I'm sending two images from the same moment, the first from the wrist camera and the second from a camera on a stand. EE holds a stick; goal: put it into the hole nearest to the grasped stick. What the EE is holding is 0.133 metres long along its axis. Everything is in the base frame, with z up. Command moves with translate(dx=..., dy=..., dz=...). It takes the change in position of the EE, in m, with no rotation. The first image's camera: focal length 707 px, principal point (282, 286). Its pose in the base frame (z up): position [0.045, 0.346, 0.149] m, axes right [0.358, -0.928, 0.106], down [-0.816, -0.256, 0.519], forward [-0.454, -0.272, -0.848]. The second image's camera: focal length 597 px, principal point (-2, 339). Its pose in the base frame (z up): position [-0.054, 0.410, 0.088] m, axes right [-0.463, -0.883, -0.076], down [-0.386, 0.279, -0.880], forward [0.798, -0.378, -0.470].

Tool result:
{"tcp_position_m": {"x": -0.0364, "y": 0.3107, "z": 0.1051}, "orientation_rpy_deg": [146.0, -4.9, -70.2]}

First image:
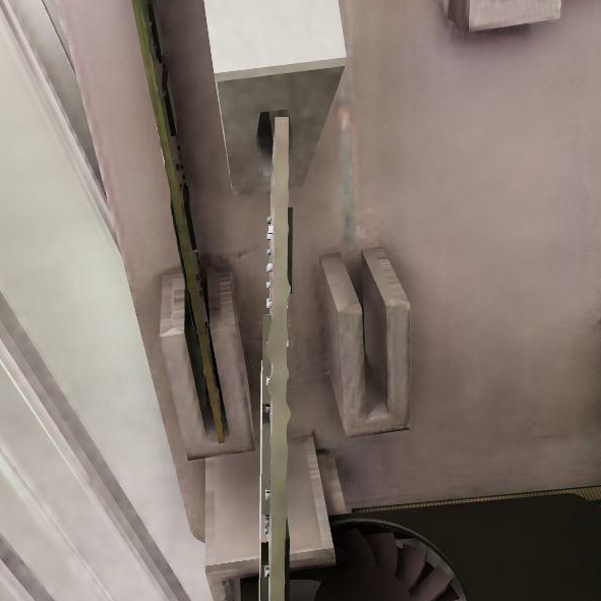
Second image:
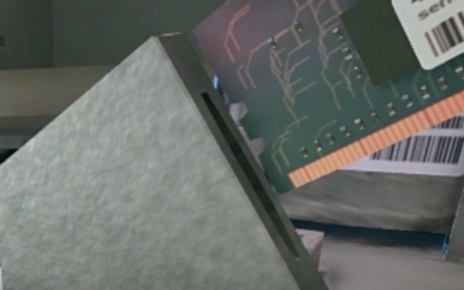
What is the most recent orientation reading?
[146.0, -4.9, -70.2]

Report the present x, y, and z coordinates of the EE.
{"x": -0.0364, "y": 0.3107, "z": 0.1051}

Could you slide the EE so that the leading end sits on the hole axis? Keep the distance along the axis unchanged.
translate(dx=-0.0052, dy=-0.0028, dz=-0.0085)
